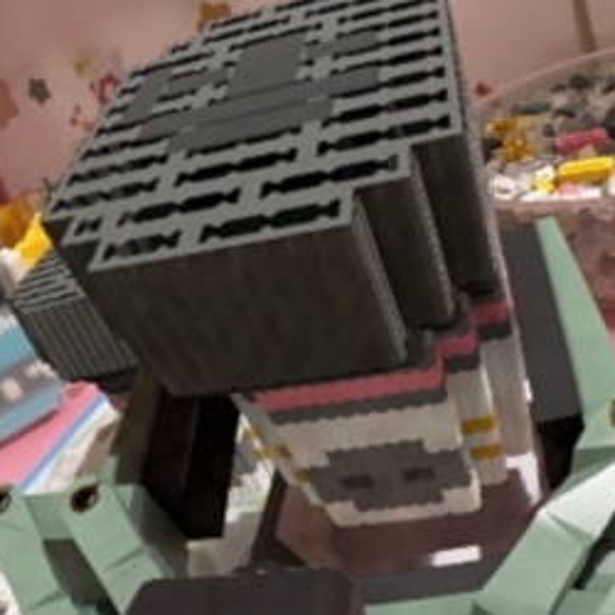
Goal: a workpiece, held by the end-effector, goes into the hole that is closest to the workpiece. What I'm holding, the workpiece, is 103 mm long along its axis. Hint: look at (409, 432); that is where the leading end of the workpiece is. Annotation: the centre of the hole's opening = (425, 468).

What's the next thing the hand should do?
Swing the workpiece's tail end 13° to the far side, pivoting on its leading end. Then push it straight in.
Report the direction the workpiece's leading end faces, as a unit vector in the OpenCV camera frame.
[0.28, 0.81, 0.52]
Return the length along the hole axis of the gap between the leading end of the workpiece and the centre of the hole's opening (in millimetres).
12 mm
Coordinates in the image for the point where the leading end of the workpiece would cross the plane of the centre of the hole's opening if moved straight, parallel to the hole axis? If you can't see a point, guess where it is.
(423, 466)
